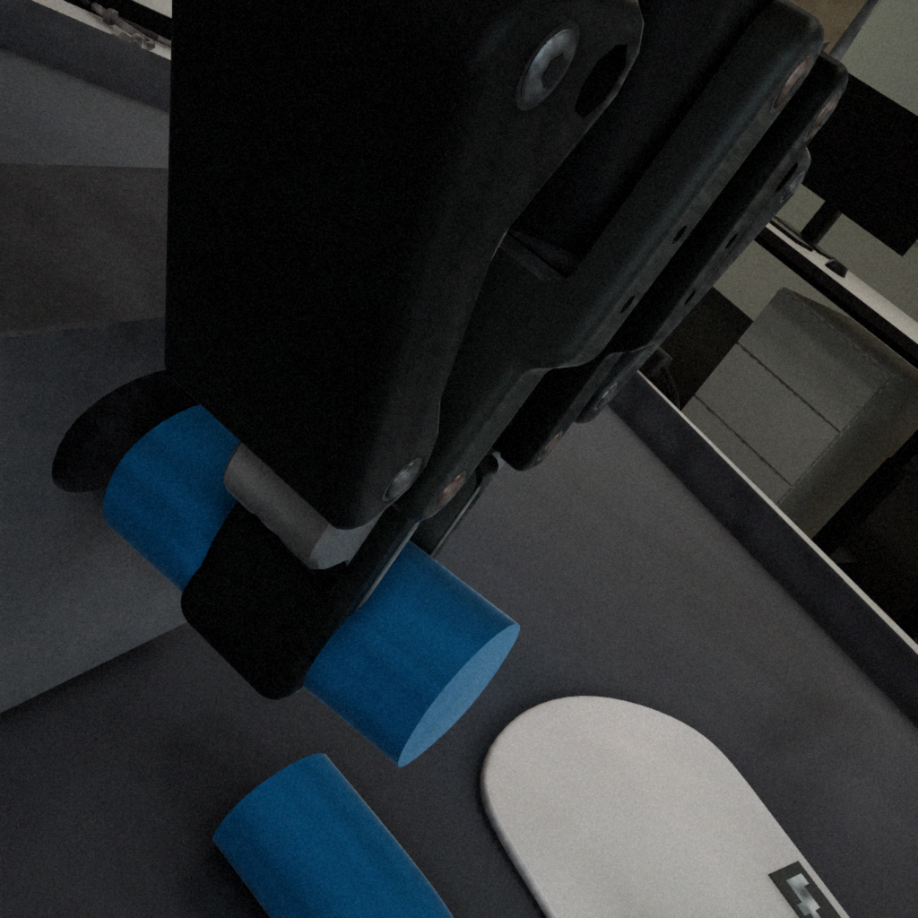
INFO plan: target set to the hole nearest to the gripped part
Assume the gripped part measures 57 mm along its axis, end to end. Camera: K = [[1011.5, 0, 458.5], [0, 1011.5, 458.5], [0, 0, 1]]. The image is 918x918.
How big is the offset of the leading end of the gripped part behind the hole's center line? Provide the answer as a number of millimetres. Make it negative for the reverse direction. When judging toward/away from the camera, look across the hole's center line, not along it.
2.9
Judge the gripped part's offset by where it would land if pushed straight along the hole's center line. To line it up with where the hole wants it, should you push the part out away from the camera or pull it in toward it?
Pull in
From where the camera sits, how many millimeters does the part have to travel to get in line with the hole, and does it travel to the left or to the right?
0.8 mm, to the left
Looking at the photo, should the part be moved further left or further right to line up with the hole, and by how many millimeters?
Further left, 0.8 mm
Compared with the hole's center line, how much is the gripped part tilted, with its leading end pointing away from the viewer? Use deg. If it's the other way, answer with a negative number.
3
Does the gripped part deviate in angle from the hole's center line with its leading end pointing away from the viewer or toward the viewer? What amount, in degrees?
Away, 3 deg
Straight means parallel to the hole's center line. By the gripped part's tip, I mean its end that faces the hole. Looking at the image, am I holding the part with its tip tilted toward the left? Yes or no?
Yes
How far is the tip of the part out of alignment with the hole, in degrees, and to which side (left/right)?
5 degrees, left
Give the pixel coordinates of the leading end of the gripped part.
(182, 465)
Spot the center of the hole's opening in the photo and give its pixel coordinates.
(139, 430)
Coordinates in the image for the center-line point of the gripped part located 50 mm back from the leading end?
(420, 663)
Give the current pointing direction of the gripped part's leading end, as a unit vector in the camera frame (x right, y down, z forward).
[-0.77, -0.57, 0.30]
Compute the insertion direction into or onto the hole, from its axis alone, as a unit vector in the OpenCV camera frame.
[-0.72, -0.65, 0.26]
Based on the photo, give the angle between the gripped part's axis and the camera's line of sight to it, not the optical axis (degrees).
61 deg
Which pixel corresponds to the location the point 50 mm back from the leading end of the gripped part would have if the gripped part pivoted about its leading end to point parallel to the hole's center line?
(403, 687)
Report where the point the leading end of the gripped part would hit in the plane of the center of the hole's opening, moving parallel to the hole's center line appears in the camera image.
(149, 432)
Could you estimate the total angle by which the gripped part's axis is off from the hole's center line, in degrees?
6 deg
